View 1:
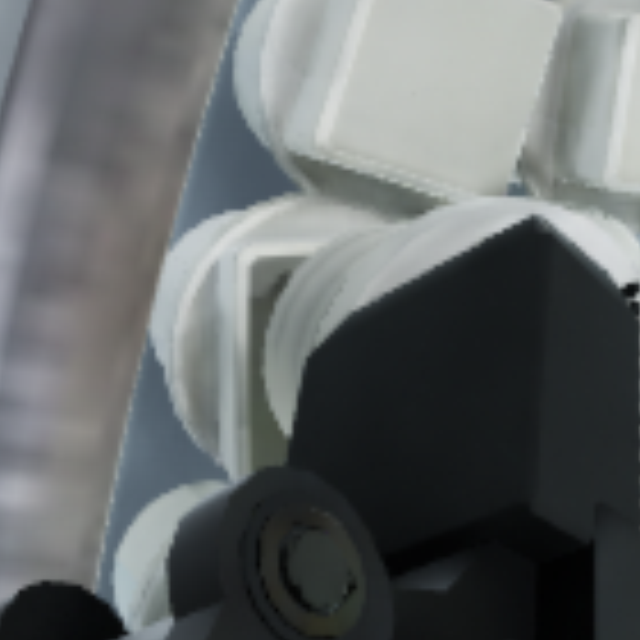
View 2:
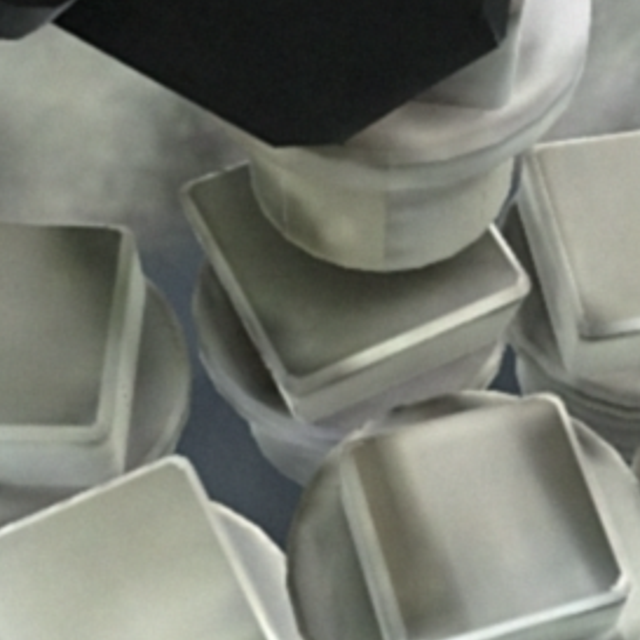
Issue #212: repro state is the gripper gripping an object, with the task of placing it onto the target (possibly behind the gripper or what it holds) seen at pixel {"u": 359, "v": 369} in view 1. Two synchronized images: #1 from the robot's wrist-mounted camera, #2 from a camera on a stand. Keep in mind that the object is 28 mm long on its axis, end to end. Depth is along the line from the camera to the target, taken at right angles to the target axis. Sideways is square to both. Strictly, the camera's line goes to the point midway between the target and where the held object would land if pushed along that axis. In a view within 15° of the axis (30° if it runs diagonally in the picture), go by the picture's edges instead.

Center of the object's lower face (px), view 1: [375, 348]
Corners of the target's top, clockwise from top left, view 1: [239, 246], [476, 234], [466, 476], [242, 512]
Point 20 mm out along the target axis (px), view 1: [491, 435]
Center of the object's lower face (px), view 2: [381, 169]
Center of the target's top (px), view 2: [353, 233]
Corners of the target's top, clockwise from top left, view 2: [170, 181], [412, 91], [539, 285], [286, 395]
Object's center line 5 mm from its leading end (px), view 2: [382, 127]
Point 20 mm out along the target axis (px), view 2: [352, 61]
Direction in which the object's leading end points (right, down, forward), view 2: [-0.10, 0.53, 0.84]
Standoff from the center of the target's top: 5.0 mm
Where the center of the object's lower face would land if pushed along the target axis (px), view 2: [380, 207]
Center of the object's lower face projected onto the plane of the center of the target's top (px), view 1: [347, 335]
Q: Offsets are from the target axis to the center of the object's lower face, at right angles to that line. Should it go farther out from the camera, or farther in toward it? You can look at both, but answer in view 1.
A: Farther out from the camera, 2.5 mm.
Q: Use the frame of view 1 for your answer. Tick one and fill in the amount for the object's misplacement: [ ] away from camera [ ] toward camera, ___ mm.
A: Toward camera, 2.5 mm
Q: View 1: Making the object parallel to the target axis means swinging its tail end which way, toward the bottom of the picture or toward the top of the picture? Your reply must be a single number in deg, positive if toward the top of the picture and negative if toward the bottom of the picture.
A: +0.1
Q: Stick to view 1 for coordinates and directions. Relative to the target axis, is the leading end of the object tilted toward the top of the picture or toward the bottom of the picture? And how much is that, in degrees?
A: 0.1 deg up
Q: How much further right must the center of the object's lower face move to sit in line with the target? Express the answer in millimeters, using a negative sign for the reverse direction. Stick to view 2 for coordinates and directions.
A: -2.1
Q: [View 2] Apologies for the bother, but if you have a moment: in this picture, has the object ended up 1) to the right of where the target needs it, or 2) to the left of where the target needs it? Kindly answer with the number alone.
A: 1
